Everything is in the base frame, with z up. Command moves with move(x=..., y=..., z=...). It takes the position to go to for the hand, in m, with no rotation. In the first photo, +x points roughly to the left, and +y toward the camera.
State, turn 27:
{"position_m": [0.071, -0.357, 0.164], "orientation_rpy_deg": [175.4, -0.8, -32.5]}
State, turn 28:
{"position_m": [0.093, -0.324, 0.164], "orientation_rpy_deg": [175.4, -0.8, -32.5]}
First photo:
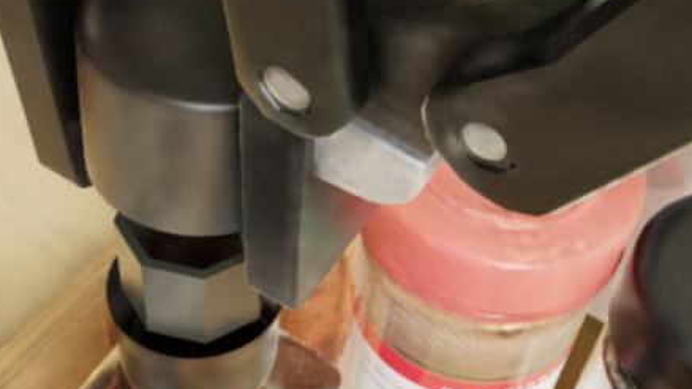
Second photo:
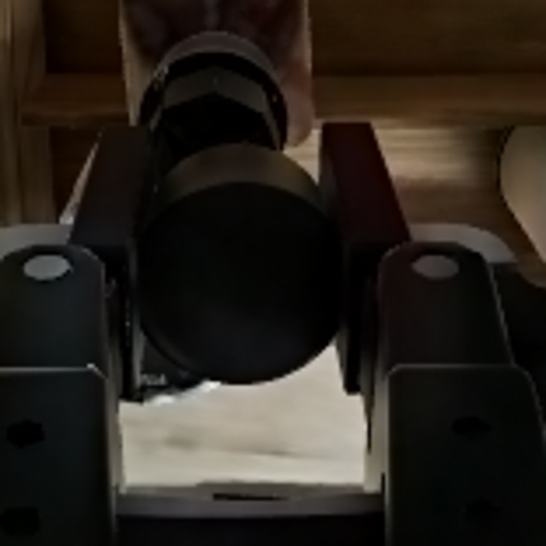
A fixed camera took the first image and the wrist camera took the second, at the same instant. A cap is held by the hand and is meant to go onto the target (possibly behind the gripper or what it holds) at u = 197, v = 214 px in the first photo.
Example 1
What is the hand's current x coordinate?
0.093 m
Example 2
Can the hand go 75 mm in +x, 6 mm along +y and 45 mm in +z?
move(x=0.168, y=-0.318, z=0.209)
